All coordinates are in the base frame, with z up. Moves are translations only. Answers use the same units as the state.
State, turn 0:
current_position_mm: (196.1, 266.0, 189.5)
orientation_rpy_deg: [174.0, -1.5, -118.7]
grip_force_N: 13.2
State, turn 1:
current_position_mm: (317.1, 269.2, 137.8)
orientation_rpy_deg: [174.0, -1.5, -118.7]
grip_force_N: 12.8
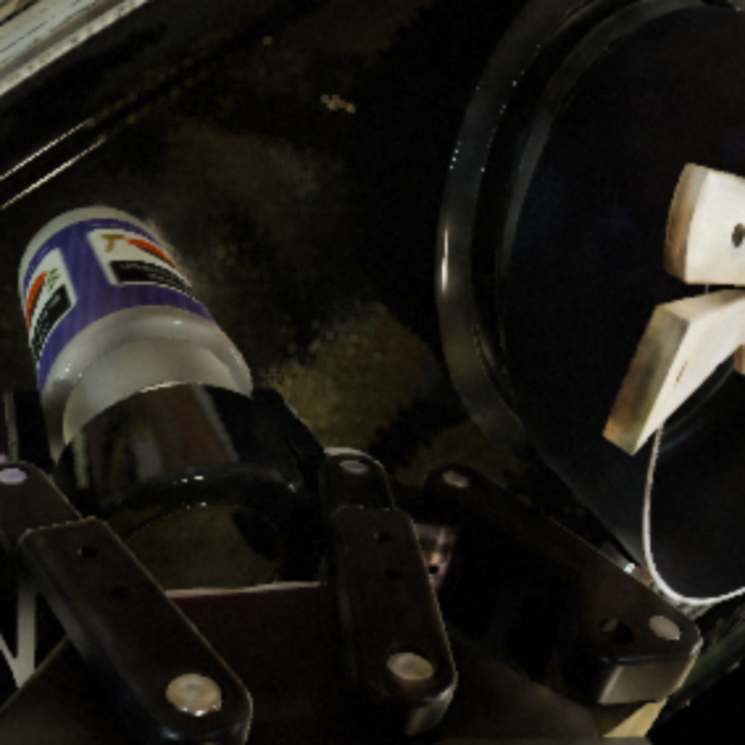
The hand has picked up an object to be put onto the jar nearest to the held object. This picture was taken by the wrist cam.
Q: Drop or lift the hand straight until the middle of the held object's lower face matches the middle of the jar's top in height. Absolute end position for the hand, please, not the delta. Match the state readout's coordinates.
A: (317.1, 269.2, 130.3)
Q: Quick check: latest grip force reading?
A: 12.8 N
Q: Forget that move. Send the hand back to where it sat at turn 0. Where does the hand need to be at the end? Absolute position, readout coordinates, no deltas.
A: (196.1, 266.0, 189.5)
